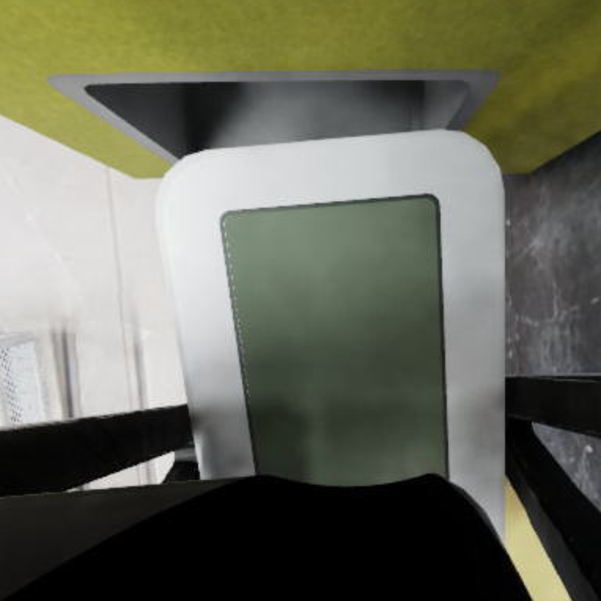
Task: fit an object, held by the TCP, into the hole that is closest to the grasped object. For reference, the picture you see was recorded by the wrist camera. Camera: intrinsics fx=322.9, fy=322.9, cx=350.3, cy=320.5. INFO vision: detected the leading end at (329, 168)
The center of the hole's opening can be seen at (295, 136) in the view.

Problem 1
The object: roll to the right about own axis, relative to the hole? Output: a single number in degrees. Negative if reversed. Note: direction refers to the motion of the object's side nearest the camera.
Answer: 0
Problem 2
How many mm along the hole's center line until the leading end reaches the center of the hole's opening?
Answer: 7.3 mm
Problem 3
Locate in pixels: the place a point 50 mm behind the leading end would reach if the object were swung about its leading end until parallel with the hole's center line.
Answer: (333, 351)
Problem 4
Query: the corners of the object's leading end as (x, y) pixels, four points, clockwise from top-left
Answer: (173, 147), (472, 121), (422, 180), (244, 195)
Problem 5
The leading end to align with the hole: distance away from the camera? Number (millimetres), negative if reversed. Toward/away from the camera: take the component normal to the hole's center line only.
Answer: -1.0
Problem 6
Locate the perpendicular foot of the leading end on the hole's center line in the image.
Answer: (296, 166)
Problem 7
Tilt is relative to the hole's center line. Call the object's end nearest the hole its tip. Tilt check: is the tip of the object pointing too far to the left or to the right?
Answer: left
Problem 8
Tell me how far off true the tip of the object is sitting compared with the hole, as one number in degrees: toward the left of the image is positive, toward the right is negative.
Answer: 4°
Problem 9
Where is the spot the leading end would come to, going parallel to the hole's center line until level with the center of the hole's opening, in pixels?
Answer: (328, 139)
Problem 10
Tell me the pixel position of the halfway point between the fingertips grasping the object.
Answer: (351, 414)
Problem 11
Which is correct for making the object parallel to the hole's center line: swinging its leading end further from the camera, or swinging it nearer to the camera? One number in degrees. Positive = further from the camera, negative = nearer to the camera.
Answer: 2
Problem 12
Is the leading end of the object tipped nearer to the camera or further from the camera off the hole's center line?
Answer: nearer
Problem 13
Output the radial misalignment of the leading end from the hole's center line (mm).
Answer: 8.6 mm
